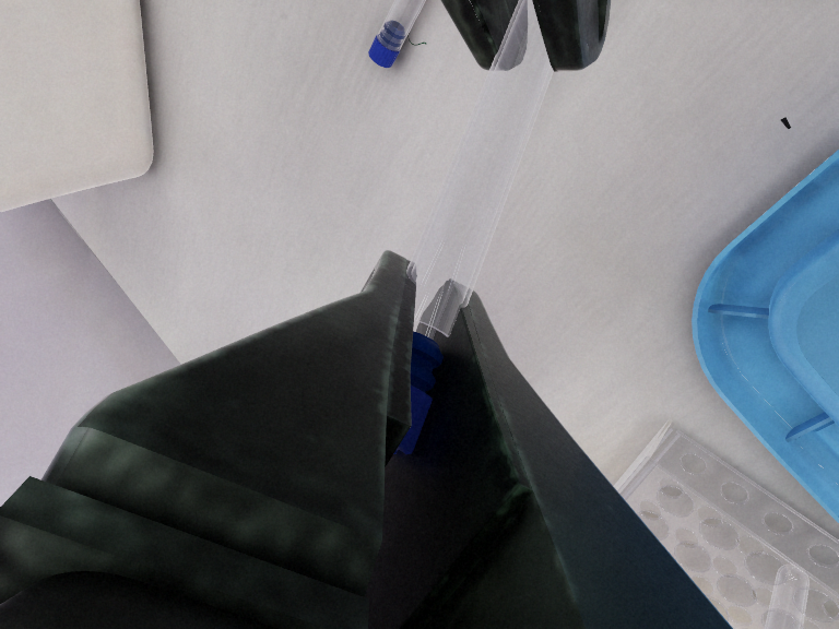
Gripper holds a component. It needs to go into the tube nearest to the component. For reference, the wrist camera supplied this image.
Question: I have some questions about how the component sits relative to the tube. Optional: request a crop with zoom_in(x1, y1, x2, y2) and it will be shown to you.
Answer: zoom_in(340, 290, 470, 420)
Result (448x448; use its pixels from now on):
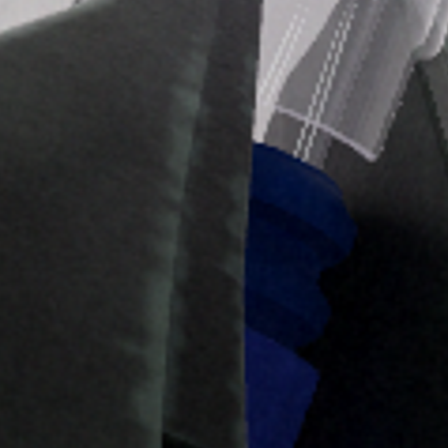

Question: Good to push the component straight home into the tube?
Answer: Not yet. Swing the component's rear end 6° further from the camera, pivoting on its leading end. Move the component 2 mm further from the camera. Then guide it straight in.

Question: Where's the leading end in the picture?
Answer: (269, 173)

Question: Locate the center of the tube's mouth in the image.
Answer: (277, 137)

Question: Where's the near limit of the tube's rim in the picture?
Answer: (286, 112)

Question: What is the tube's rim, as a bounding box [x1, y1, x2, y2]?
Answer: [179, 91, 376, 180]

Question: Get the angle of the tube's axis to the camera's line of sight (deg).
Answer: 76

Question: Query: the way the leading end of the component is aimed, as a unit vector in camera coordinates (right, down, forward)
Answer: [0.34, -0.87, 0.35]

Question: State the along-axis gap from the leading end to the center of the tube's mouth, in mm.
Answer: 2

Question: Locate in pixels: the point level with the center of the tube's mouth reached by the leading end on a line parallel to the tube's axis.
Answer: (285, 131)

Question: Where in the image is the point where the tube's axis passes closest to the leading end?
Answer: (261, 178)
